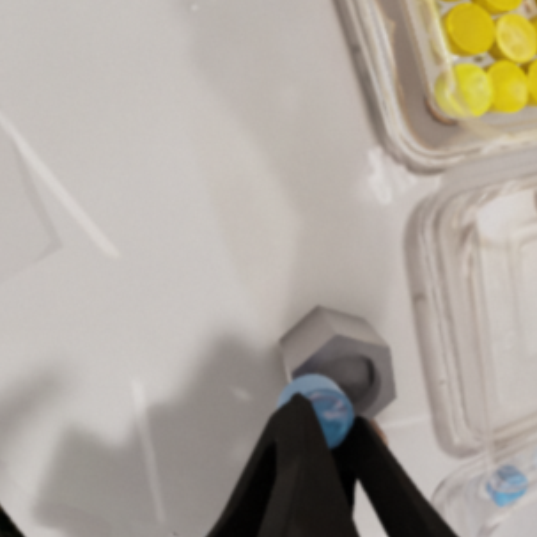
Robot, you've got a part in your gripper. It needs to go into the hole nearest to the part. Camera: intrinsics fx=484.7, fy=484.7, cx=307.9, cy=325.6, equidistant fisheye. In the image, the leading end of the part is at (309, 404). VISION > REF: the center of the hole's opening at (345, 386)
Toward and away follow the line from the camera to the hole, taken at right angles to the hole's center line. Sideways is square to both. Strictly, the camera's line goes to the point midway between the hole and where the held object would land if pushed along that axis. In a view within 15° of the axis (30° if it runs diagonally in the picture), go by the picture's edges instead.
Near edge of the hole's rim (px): (332, 356)
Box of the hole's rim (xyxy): [309, 352, 381, 419]
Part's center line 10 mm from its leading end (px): (318, 419)
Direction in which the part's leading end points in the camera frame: [-0.25, -0.28, 0.93]
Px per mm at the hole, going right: 3.2
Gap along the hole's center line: 10.1 mm
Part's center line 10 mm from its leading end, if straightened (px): (315, 421)
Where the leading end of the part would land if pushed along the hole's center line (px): (303, 388)
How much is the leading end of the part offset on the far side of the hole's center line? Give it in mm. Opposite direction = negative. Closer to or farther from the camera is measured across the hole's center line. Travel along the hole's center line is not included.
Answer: -5.7
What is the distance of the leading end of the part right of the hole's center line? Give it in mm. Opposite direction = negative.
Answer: -12.1
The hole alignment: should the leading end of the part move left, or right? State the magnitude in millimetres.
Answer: Right, 12.1 mm
